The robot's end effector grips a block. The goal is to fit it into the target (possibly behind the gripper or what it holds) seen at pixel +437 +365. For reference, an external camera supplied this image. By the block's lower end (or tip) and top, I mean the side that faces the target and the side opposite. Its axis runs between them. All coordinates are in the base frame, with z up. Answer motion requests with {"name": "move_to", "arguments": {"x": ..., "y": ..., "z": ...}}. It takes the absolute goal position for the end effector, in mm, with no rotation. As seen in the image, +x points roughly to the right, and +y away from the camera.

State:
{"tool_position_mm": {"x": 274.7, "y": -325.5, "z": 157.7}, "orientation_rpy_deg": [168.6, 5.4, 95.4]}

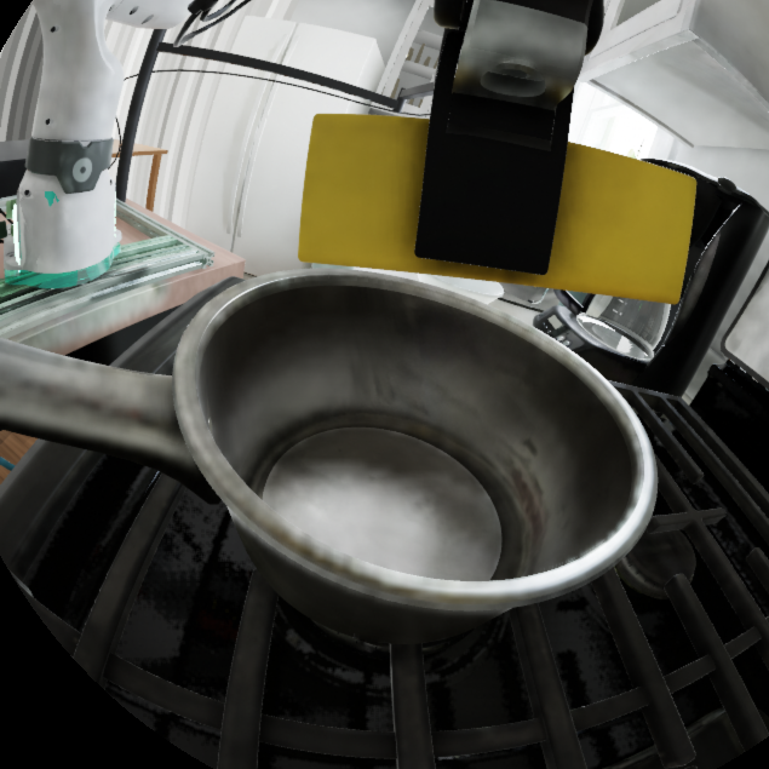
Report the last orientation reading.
[168.6, 5.4, 95.4]
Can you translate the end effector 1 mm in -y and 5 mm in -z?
{"name": "move_to", "arguments": {"x": 274.7, "y": -326.5, "z": 152.7}}
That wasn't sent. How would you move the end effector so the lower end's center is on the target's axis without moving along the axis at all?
{"name": "move_to", "arguments": {"x": 271.8, "y": -300.0, "z": 157.7}}
